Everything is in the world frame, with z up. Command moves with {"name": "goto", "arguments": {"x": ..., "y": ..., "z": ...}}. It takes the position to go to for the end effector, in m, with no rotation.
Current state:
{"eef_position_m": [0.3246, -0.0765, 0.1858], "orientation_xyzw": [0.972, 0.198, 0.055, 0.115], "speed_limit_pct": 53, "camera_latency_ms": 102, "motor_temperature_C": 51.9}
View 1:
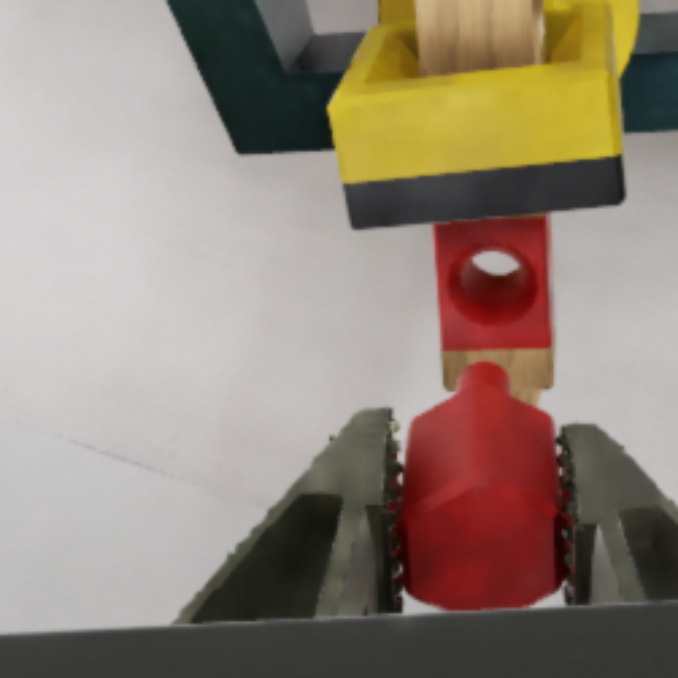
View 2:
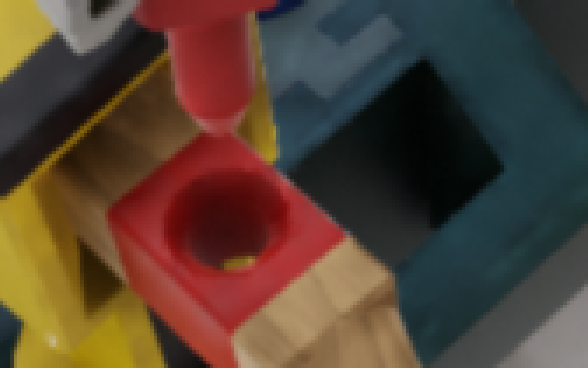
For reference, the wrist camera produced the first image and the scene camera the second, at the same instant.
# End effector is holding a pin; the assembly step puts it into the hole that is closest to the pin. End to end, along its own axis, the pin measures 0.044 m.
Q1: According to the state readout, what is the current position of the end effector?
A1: [0.3246, -0.0765, 0.1858]
